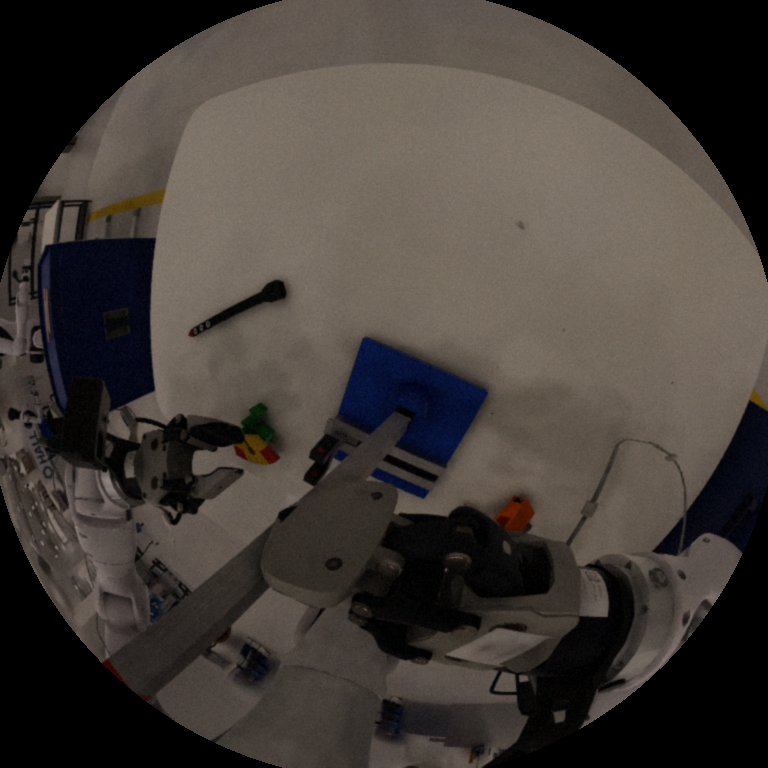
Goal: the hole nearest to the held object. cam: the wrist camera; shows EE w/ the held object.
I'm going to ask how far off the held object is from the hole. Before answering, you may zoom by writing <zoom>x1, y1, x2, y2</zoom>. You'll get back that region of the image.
<zoom>350, 380, 450, 480</zoom>
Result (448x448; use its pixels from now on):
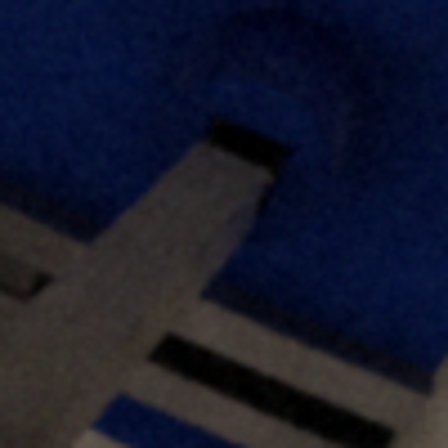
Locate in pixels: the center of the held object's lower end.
(224, 187)
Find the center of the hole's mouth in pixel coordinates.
(237, 165)
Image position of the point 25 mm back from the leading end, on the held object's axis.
(172, 244)
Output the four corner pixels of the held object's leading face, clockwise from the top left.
(200, 139), (271, 169), (248, 234), (179, 203)
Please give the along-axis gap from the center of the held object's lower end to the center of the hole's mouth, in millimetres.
9.7
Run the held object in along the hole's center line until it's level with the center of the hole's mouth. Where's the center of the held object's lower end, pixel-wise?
(234, 164)
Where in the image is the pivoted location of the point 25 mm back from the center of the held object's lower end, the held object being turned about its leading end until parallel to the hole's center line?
(194, 254)
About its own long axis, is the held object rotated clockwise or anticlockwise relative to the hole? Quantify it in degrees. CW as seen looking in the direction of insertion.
5.4 deg anticlockwise
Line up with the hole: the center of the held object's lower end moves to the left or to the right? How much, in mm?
0.5 mm right
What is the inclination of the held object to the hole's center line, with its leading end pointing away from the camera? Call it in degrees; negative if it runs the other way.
0.0
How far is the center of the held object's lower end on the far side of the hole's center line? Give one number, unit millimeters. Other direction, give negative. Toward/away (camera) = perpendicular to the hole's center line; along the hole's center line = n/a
-0.1
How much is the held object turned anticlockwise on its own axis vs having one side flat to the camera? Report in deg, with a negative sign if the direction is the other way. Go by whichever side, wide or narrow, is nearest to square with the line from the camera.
20.7
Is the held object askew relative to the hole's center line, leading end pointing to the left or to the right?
Right
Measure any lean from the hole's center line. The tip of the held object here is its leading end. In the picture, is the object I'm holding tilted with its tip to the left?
No
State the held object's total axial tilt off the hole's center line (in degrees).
9.1
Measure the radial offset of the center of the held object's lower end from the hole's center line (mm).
0.5
